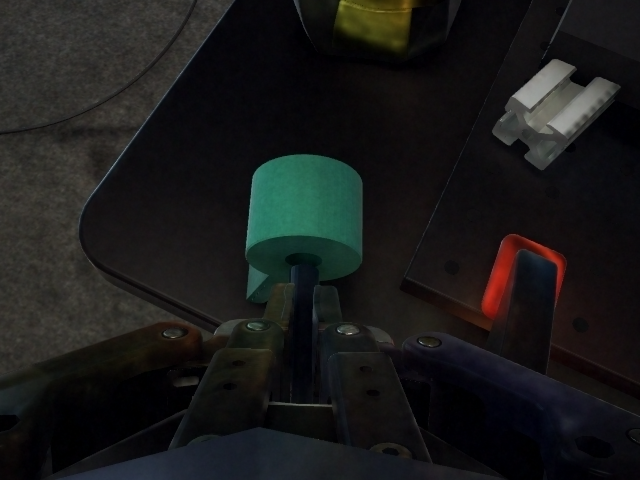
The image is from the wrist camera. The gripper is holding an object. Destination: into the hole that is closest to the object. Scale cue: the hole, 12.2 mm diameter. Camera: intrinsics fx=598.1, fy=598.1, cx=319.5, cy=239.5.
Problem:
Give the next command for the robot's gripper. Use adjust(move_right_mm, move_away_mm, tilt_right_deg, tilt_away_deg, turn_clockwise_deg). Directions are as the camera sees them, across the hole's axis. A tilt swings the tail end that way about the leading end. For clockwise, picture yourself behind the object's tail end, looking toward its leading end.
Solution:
adjust(-0.3, -2.1, -1, 6, 0)
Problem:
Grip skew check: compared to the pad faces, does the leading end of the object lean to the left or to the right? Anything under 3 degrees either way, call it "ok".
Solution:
ok
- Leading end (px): (304, 270)
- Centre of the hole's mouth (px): (303, 260)
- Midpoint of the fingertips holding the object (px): (302, 315)
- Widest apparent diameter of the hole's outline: 37 px
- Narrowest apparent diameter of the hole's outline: 15 px
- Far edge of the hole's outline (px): (303, 267)
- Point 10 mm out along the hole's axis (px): (302, 289)
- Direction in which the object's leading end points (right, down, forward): [0.02, -0.85, 0.52]
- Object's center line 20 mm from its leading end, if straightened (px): (301, 330)
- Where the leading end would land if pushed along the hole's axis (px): (304, 263)
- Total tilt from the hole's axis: 6 degrees
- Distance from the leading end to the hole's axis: 2.2 mm
